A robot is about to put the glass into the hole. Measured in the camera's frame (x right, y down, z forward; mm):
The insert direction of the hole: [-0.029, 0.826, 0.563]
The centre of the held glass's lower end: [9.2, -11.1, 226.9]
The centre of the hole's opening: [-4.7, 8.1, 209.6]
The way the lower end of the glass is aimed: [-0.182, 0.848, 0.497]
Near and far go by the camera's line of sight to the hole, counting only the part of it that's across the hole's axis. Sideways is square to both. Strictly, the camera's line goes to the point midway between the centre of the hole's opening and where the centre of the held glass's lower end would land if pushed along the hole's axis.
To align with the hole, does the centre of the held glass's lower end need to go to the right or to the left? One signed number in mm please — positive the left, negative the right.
13

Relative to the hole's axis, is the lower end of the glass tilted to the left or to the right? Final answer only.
left

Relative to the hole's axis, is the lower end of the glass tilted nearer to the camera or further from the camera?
nearer

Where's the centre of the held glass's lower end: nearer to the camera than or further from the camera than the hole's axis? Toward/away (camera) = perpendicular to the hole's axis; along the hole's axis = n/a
further
